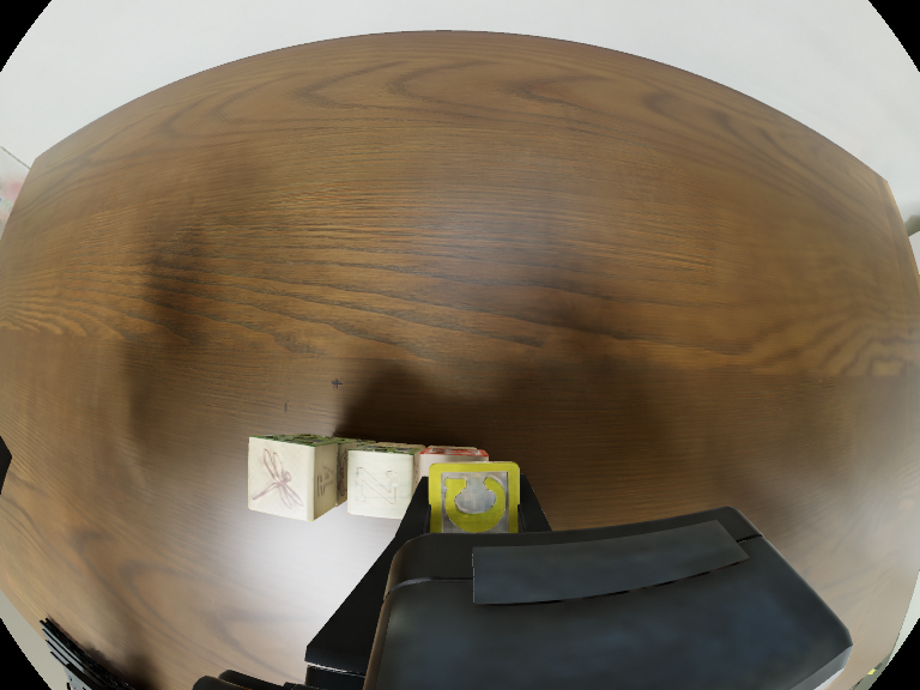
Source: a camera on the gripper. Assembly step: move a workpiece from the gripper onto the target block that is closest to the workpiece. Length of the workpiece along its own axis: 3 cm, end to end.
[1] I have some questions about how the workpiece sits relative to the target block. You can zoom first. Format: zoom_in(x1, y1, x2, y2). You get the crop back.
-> zoom_in(380, 370, 570, 560)
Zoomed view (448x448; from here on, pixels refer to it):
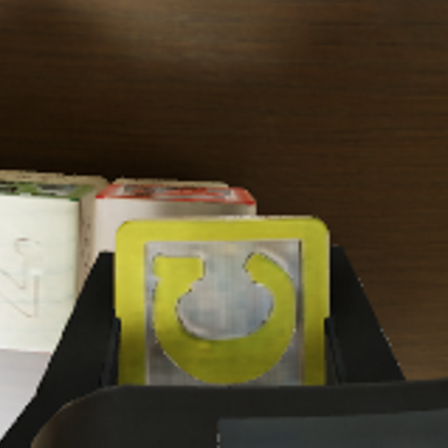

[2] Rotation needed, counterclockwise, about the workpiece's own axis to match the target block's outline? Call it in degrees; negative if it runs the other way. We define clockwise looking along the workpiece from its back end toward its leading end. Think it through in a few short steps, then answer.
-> Across its leading end, its midline runs from (128,302) to (301,299)
Matched to the target block, that would run from (128,298) to (301,303)
So it's rolled about 3° counterclockwise
Answer: -3

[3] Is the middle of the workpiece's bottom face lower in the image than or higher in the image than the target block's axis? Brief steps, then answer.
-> Leading end at (215,302), target block at (172,280)
Gap along the axis ≈ 9.8 mm
Pushed straight on, it lands at (213,290)
Its miss has a component of 10.7 px toward the bottom of the picture
Scale that way ≈ 5.26 px/mm
Offset = 10.7 / 5.26 = 2.0 mm
Answer: lower

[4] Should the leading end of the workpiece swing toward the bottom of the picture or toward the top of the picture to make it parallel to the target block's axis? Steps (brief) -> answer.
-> Leading end at (215,302)
20 mm back along its center line: (220,316)
If it were straight, that would be at (218,330)
The difference has a component of 14.0 px toward the top of the picture
At about 6.34 px/mm, that's 14.0 / 6.34 = 2.2 mm
Its back end leans asin(2.2 / 20) = 6° that way, so its leading end points toward the bottom of the picture
Answer: up

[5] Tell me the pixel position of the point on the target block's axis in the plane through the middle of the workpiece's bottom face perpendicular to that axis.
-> (170,291)
